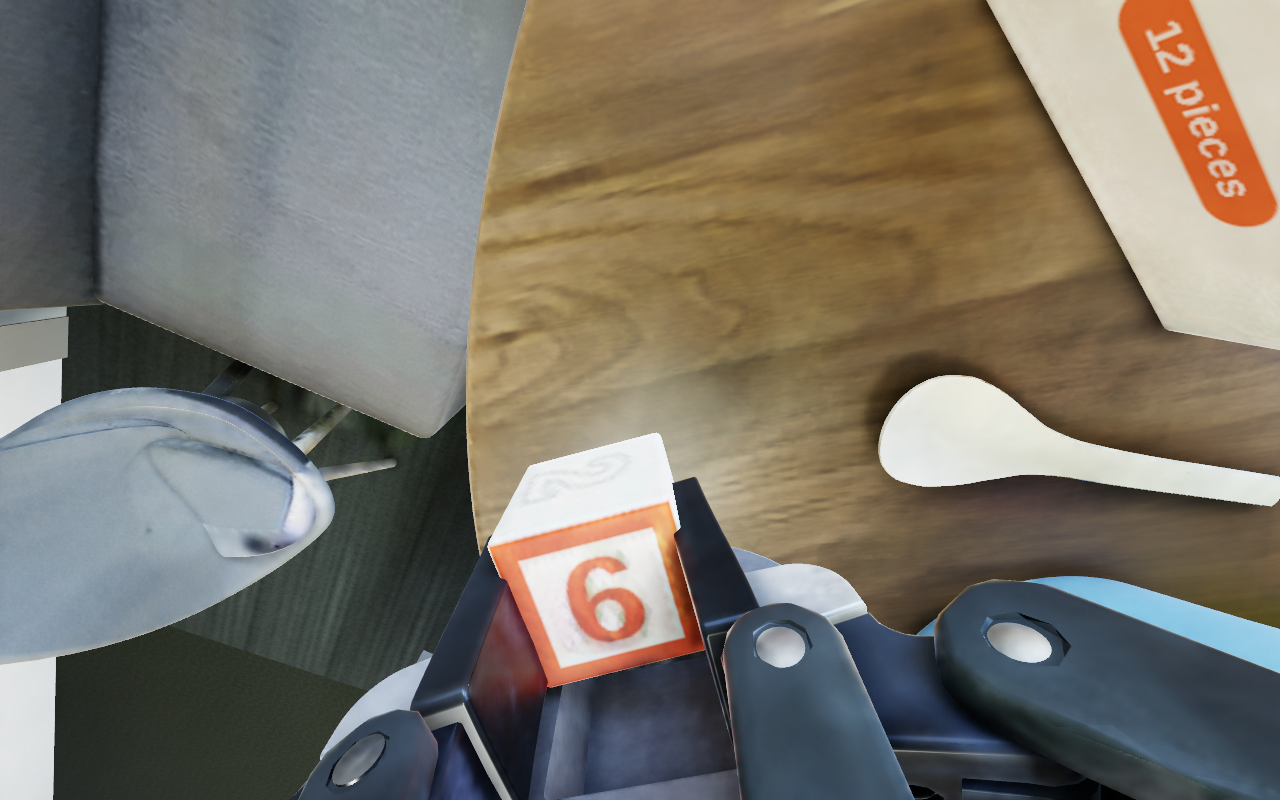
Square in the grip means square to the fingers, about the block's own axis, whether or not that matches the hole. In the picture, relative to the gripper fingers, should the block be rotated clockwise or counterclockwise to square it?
It should be rotated counterclockwise.

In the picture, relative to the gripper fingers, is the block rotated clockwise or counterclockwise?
It's rotated clockwise.

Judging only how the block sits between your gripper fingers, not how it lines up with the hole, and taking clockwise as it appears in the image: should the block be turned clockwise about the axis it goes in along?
No

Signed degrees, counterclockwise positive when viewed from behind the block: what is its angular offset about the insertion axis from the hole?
+2

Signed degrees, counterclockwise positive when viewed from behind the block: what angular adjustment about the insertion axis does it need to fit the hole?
-2

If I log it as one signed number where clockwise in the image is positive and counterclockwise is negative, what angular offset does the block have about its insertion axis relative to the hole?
-2°

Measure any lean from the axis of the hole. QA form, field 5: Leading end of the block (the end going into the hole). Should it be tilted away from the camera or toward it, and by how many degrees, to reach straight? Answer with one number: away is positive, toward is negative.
4°

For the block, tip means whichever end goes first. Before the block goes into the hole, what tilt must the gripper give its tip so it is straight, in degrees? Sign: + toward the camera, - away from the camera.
-4°

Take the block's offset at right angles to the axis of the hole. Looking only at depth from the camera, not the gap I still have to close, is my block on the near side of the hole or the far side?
It's on the far side.

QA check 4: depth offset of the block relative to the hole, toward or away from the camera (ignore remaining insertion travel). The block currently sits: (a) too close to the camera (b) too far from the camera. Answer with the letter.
b
